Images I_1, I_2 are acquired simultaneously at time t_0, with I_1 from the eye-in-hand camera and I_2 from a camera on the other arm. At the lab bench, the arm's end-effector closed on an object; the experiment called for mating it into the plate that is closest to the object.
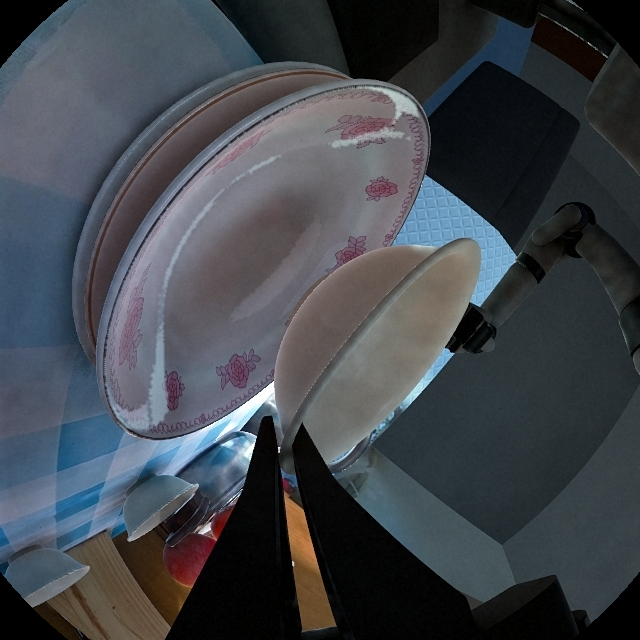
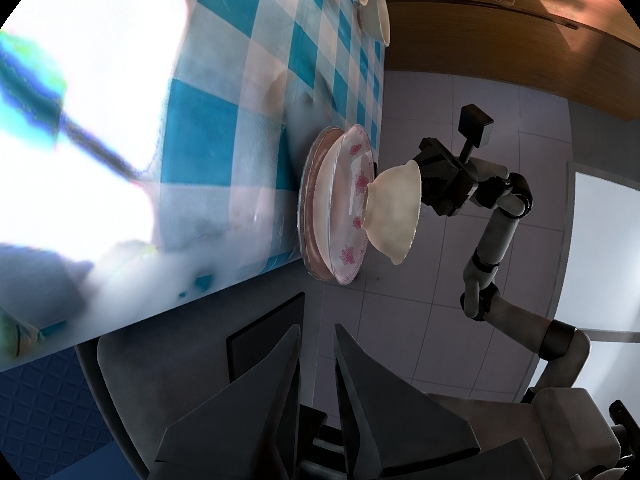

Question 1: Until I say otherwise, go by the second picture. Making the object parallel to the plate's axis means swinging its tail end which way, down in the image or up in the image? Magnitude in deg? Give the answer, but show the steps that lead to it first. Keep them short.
Leading end at (364, 205)
30 mm back along its center line: (391, 210)
If it were straight, that would be at (392, 208)
The difference has a component of 1.6 px down in the image
At about 0.94 px/mm, that's 1.6 / 0.94 = 1.7 mm
Its tail end leans asin(1.7 / 30) = 3° that way, so its leading end points up in the image
Answer: Up, 3°
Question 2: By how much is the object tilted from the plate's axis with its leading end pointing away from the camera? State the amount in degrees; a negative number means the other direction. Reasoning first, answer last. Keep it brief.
If it were straight, the object would be seen about 77° from end-on
It's seen about 96° from end-on
Its tail end leans 96 - 77 = 19° away from the camera, so its leading end points towards the camera
Answer: -19
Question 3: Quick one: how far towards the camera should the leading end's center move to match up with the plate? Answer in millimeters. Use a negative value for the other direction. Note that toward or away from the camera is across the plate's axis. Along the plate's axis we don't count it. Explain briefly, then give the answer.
The second picture: leading end at (364, 205), plate at (357, 204)
The first picture: leading end at (328, 314), plate at (304, 298)
Let g be the gap along the axis, d the offset away from the second picture's camera, and s the offset downward in the second picture
s ≈ 0.6 mm
In the second picture it looks 7.7 mm out along the axis: 0.97 g + 0.25 d = 7.7
In the first picture it looks 12.9 mm out along the axis: 0.95 g - 0.3 d - 0.04 s = 12.9
Solving: g = 10.5 mm, d = -9.9 mm
Answer: -9.9
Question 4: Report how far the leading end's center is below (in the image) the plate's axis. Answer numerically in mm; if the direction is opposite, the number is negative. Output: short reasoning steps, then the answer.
Leading end at (364, 205), plate at (357, 204)
Gap along the axis ≈ 10.5 mm
Pushed straight in, it lands at (355, 204)
Its miss has a component of 0.6 px down in the image
Scale that way ≈ 0.91 px/mm
Offset = 0.6 / 0.91 = 0.7 mm
Answer: 0.7
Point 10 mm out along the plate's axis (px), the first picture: (321, 313)
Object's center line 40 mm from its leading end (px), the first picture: (394, 369)
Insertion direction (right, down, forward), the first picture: [-0.73, -0.64, 0.21]
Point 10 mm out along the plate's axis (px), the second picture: (366, 205)
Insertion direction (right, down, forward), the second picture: [-0.92, -0.14, 0.37]
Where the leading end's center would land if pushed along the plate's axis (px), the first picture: (311, 299)
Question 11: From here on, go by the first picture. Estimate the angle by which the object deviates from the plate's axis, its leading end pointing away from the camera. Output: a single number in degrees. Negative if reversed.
19
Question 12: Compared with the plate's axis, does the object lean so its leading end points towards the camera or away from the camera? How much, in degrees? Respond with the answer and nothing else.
Away, 19°
